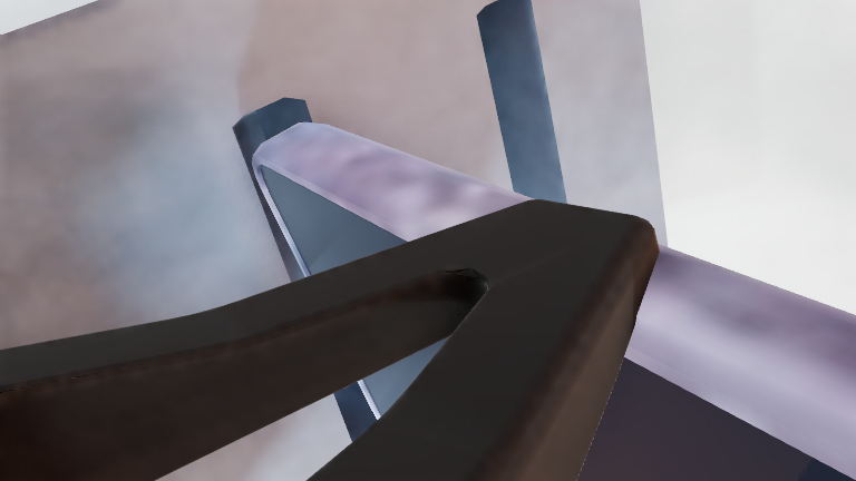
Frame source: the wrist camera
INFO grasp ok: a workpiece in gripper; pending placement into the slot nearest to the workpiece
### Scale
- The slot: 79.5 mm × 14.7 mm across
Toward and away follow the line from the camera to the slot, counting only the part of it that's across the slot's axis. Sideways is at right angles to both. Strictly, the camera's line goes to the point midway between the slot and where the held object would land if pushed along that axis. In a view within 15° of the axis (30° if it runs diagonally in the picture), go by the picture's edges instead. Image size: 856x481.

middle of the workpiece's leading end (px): x=351, y=305
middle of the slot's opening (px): x=331, y=289
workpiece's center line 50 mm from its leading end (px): x=511, y=422
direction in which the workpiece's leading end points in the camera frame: [-0.51, -0.26, 0.82]
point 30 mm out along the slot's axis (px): x=417, y=345
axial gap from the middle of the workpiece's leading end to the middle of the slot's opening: 11.7 mm
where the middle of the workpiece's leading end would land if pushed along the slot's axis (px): x=321, y=285

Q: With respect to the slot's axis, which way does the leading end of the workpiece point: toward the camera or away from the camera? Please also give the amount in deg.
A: away, 5 degrees

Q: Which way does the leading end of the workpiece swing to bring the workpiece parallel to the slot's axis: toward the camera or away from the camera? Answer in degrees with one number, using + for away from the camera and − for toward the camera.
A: -5

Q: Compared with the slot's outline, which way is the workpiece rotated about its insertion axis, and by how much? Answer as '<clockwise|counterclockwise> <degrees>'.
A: counterclockwise 5

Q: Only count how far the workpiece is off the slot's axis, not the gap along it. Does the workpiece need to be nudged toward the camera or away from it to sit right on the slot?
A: Away from it

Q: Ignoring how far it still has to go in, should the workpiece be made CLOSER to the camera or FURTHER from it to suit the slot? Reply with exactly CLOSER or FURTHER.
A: FURTHER
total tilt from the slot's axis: 5 degrees
